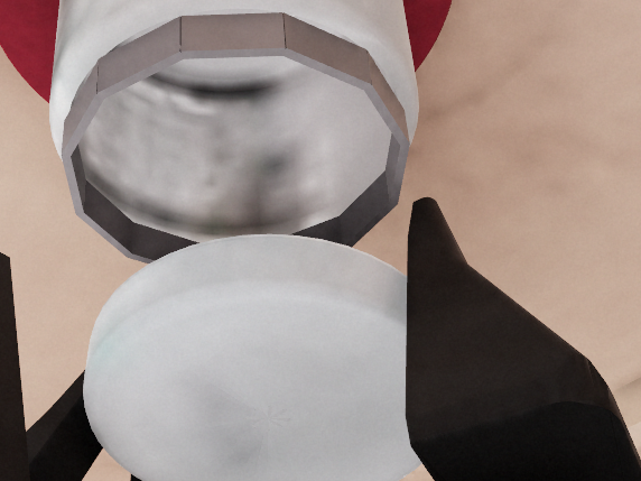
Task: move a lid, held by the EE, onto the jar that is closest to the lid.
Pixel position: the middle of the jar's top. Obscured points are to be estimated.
(235, 179)
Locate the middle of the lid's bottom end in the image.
(267, 367)
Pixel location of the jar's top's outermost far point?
(241, 279)
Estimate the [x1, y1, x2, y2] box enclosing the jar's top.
[61, 46, 406, 278]
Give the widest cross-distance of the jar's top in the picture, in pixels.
346
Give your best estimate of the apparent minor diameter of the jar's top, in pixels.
230
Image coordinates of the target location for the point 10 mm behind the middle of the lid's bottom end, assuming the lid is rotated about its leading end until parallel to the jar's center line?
(270, 419)
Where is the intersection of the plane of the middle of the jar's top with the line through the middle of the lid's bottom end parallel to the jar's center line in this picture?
(263, 274)
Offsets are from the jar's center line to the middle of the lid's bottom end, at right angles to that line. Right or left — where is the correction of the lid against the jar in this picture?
Left
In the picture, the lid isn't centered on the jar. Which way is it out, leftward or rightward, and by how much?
Rightward, 4.0 mm
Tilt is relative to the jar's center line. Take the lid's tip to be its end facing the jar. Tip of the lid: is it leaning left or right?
Right.
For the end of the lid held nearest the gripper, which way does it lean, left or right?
left
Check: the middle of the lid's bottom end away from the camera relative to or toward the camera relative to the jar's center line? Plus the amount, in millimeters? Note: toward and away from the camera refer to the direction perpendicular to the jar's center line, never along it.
26.1 mm away
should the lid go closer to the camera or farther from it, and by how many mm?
closer to the camera, 26.1 mm
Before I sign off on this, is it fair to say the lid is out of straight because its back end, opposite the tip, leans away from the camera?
No
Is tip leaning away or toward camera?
away
